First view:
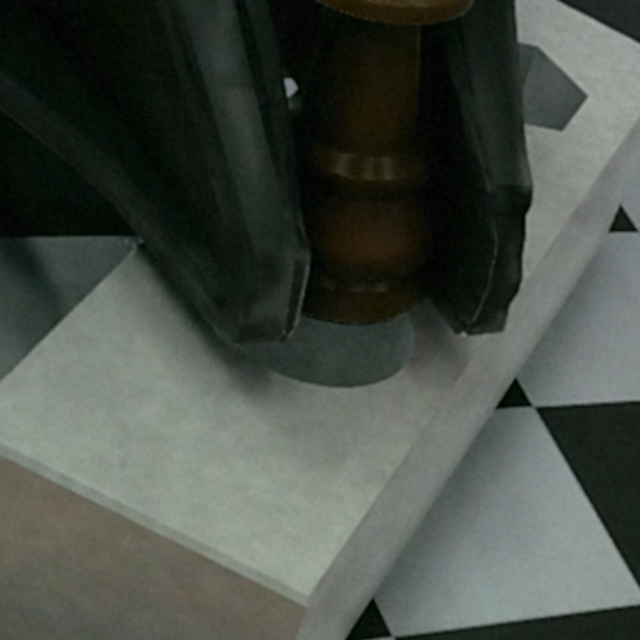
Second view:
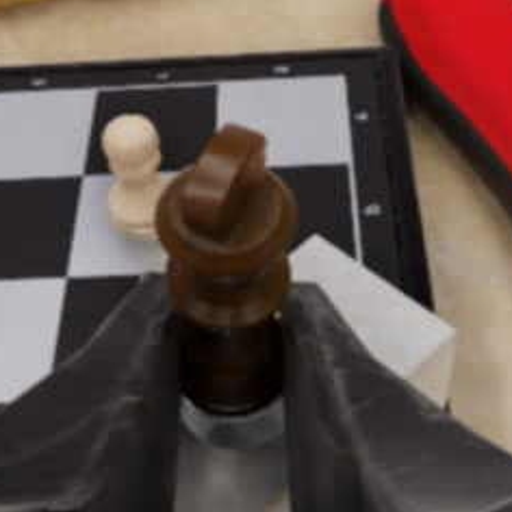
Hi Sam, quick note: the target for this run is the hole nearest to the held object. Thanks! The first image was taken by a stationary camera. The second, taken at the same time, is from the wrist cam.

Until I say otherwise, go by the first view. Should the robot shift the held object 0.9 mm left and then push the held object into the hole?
No. Tilt the held object's tail end 8° right and 5° to the near side, pivoting on its lower end. Then make that move, and slide it straight in.
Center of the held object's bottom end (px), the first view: (336, 276)
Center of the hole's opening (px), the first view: (314, 316)
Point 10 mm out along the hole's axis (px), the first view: (339, 234)
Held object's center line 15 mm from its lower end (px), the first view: (356, 131)
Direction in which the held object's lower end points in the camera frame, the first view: [-0.24, 0.73, 0.64]
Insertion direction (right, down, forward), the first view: [-0.37, 0.64, 0.68]
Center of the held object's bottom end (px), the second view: (232, 373)
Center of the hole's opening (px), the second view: (239, 395)
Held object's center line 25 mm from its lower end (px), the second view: (229, 294)
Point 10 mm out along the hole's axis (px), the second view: (234, 359)
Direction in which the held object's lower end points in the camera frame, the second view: [-0.01, 0.51, 0.86]
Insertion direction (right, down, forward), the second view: [0.06, 0.63, 0.77]
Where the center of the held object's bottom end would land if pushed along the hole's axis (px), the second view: (235, 392)
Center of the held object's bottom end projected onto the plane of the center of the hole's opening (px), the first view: (322, 320)
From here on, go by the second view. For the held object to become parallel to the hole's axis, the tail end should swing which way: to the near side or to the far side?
Far side
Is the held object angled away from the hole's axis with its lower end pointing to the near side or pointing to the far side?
Far side
